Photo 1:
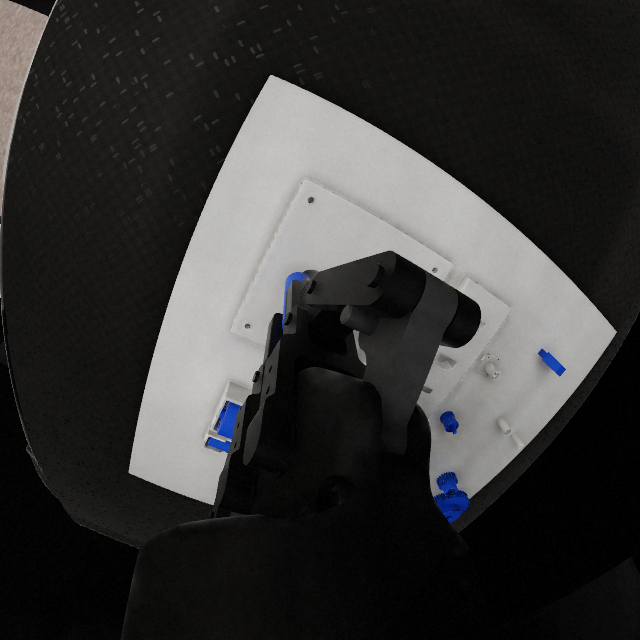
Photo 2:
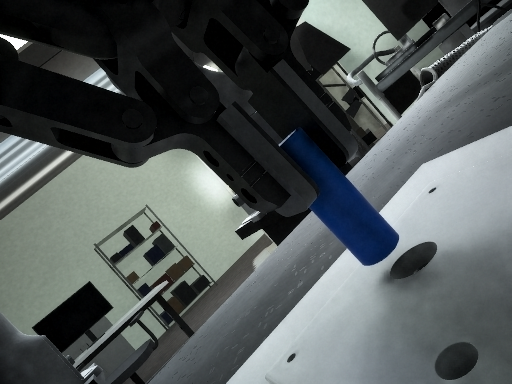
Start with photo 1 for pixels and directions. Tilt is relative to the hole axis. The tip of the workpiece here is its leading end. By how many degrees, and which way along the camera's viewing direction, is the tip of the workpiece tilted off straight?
4° toward the camera

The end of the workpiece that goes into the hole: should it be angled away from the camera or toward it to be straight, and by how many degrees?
Away from the camera, 4°

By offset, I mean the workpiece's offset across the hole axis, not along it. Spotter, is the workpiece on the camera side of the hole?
Yes

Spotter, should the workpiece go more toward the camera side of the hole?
No

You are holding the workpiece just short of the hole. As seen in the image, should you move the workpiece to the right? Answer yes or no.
Yes

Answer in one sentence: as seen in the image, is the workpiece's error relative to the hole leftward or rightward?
Its error is leftward.

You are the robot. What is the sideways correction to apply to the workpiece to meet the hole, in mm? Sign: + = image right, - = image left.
+8 mm
